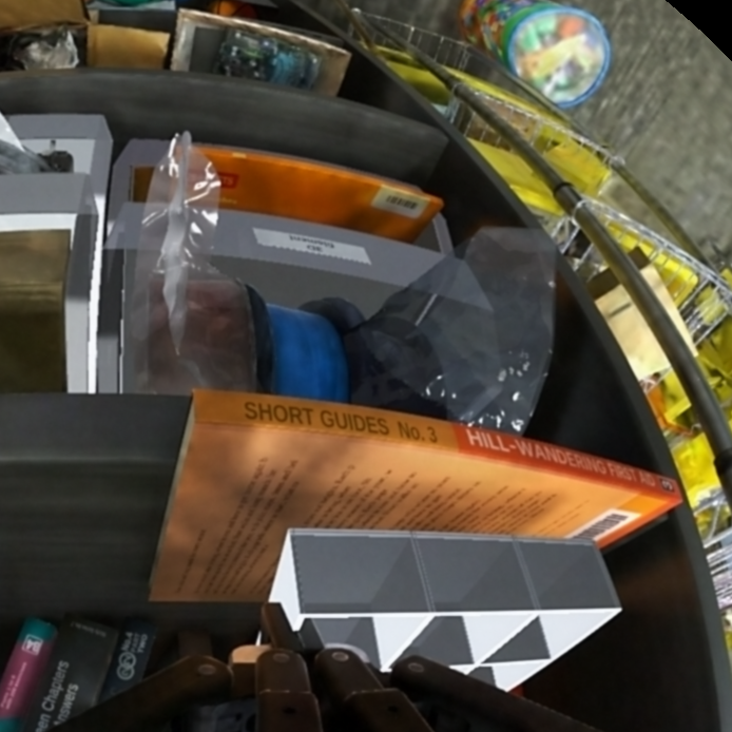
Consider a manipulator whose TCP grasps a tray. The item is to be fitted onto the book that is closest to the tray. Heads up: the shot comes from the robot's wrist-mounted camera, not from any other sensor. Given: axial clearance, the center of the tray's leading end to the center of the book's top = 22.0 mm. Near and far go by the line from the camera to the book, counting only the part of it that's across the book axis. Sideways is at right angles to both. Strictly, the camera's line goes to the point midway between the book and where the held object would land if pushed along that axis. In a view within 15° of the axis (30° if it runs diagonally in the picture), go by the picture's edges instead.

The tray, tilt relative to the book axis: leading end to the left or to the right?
left
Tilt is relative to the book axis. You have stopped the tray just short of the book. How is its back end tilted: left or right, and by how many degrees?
Right, 2.5°
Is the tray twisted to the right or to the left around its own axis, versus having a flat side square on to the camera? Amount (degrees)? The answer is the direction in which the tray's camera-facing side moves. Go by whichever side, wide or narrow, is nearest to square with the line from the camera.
right, 27.2°
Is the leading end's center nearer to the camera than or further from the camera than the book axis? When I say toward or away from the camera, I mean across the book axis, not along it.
nearer
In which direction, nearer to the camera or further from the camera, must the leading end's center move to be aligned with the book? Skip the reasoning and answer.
further
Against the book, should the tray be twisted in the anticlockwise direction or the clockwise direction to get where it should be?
clockwise
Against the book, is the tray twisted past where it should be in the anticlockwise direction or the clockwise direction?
anticlockwise
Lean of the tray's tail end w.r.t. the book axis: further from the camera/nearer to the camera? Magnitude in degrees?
nearer, 10.5°
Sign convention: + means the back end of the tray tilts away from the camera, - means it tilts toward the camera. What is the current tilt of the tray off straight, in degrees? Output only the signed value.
-10.5
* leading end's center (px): (416, 599)
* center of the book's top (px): (422, 551)
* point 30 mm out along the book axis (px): (435, 621)
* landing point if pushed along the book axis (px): (406, 546)
